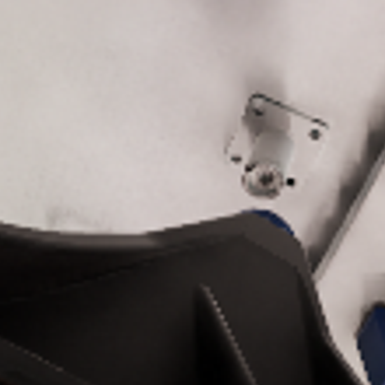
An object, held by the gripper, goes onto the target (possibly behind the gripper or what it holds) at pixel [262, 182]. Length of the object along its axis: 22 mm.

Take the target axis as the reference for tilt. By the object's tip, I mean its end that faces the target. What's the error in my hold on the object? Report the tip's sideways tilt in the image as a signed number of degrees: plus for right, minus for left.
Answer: 11°

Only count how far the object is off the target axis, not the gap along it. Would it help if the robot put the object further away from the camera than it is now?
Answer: No

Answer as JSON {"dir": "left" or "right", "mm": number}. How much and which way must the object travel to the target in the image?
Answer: {"dir": "left", "mm": 3.2}

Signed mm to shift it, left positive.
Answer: 3.2 mm
